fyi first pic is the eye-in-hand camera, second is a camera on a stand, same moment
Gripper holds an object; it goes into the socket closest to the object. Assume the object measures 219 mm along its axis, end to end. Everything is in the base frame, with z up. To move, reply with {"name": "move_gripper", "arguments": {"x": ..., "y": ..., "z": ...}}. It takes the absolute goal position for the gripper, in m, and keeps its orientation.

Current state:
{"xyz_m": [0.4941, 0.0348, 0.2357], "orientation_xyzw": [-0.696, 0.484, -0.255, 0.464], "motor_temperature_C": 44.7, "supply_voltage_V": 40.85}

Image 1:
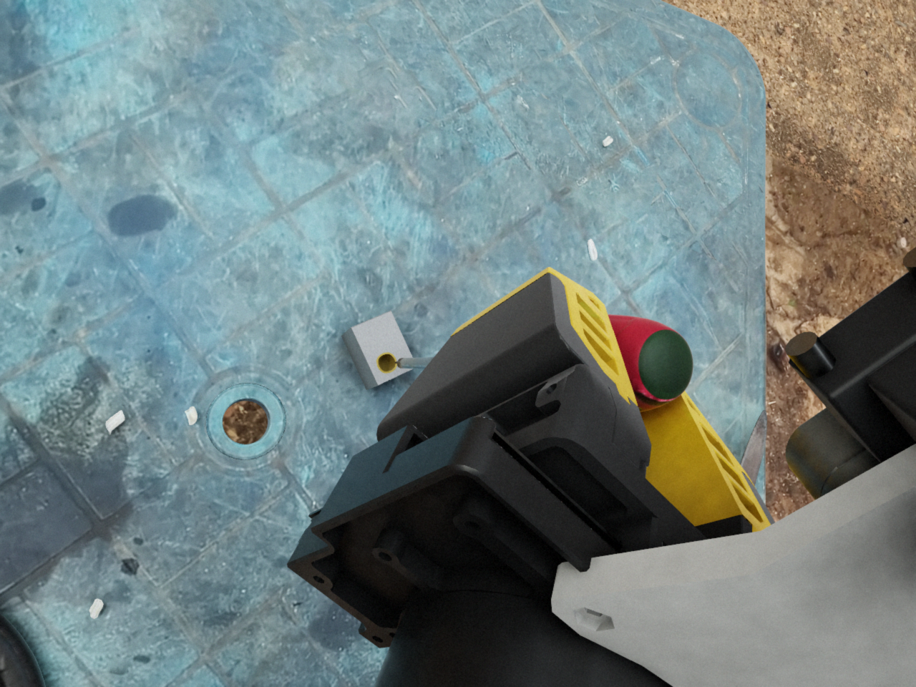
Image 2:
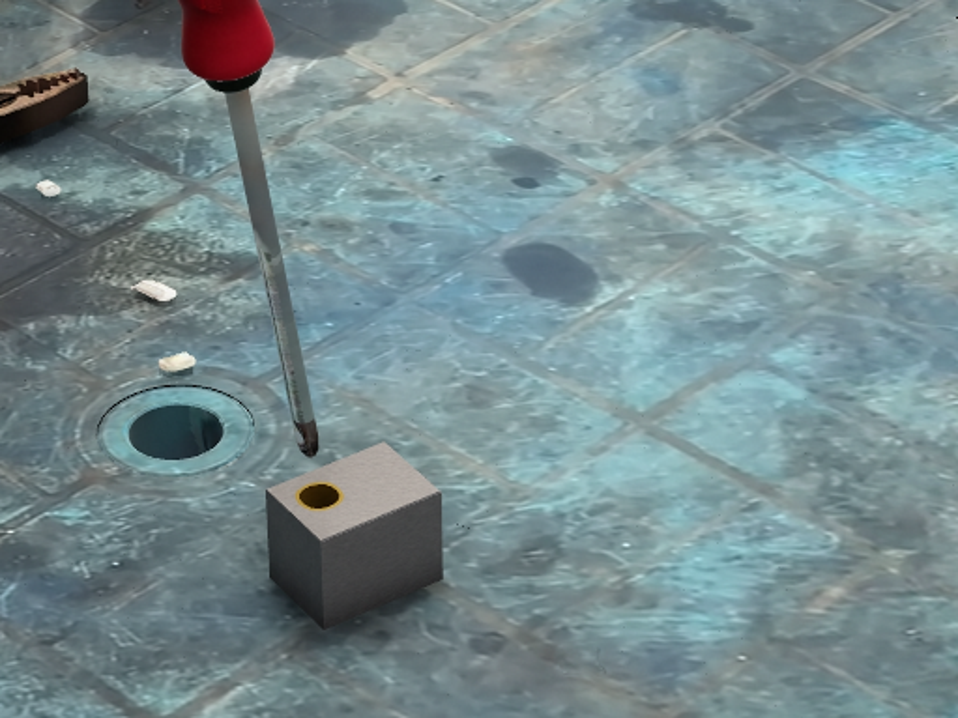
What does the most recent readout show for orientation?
[-0.696, 0.484, -0.255, 0.464]
